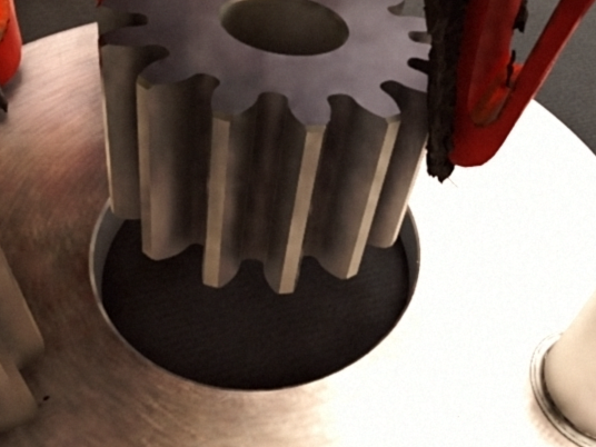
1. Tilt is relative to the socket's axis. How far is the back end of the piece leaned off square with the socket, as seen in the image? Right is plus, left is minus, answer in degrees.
4°
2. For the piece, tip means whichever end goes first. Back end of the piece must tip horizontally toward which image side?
Left
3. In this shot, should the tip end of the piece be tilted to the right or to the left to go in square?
It should be tilted to the right.
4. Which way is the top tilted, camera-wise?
Away from the camera.
